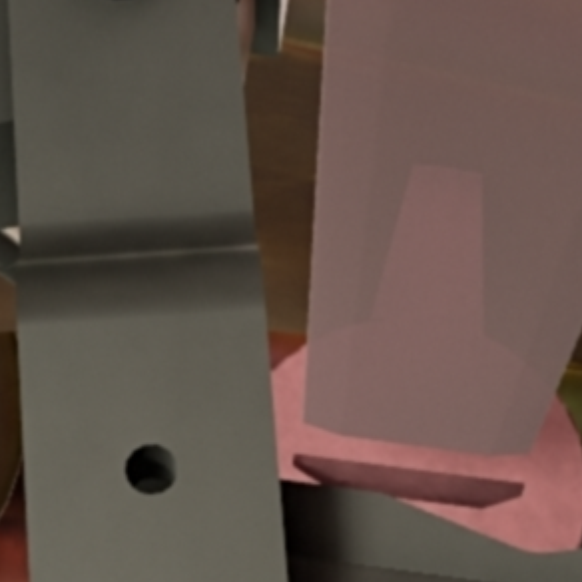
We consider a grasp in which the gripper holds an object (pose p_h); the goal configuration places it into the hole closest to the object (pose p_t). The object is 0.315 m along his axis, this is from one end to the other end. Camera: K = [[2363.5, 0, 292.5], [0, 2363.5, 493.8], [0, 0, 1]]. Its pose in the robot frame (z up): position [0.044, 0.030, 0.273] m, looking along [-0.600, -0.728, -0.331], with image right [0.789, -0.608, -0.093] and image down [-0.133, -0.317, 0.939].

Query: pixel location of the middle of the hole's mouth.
[407, 483]

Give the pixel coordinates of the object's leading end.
[415, 439]

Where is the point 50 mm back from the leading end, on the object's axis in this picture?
[439, 339]

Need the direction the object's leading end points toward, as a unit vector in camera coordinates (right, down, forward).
[-0.01, 0.24, 0.97]

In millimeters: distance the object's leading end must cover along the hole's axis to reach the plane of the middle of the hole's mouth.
29.7 mm

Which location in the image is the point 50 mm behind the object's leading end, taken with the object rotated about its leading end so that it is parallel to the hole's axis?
[437, 305]

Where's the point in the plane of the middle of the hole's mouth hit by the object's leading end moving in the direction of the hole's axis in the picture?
[405, 503]

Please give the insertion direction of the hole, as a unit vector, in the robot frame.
[-0.62, -0.79, 0.00]

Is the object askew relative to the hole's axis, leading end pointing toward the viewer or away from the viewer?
away

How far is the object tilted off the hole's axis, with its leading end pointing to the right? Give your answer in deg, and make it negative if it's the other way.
-1.2

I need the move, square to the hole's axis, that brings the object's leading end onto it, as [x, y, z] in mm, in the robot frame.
[0.0, 0.0, -3.5]

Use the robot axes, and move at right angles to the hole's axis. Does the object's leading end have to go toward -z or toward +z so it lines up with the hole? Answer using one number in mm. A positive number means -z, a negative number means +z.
3.5

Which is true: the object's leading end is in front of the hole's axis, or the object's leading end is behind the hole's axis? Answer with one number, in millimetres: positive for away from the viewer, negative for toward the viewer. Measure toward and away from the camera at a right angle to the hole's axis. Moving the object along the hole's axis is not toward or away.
-3.4

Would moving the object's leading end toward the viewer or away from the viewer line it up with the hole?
away

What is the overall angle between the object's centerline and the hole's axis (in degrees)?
5.4 deg
